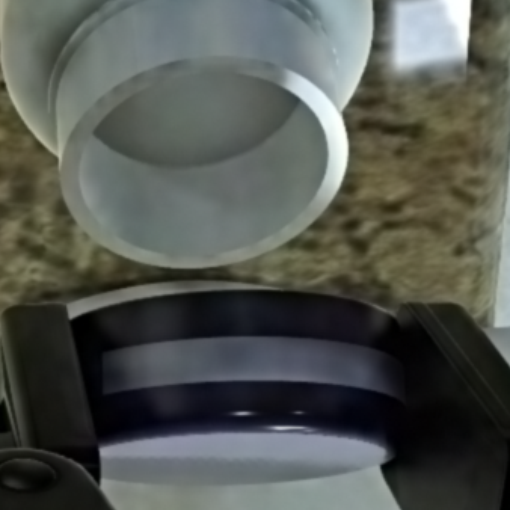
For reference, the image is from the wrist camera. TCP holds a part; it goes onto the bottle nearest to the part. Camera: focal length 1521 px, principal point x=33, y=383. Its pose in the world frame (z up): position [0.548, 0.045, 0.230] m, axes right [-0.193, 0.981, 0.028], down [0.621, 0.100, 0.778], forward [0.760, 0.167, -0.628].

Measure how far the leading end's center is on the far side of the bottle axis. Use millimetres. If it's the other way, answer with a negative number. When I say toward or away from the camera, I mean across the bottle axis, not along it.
1.9
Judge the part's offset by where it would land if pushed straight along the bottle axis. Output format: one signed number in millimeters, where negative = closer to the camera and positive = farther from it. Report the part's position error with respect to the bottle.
1.9
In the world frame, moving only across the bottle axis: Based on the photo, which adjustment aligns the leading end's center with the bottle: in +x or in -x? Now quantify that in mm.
-x, 2.0 mm
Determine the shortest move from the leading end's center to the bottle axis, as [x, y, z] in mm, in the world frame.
[-2.0, -0.3, 0.0]
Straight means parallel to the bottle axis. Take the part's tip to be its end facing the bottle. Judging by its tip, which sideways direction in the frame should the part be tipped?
Left
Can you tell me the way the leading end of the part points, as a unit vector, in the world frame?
[-0.44, -0.07, -0.90]
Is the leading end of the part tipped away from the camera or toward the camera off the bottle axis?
toward
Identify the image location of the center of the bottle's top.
x=203, y=170
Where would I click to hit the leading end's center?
x=222, y=335
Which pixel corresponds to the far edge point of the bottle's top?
x=216, y=267
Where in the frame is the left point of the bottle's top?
x=60, y=192
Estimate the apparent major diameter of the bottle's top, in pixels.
289 px
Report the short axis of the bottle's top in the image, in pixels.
207 px
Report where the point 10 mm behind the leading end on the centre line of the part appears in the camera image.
x=225, y=420
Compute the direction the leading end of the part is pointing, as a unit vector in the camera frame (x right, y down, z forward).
[-0.01, -0.98, 0.22]
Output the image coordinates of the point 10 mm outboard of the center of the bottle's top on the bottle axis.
x=211, y=227
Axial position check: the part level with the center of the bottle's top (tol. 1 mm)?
no
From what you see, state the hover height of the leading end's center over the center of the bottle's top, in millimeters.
25.5 mm
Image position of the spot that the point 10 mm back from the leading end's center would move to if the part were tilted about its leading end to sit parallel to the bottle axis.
x=232, y=403
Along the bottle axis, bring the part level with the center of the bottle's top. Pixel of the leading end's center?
x=201, y=181
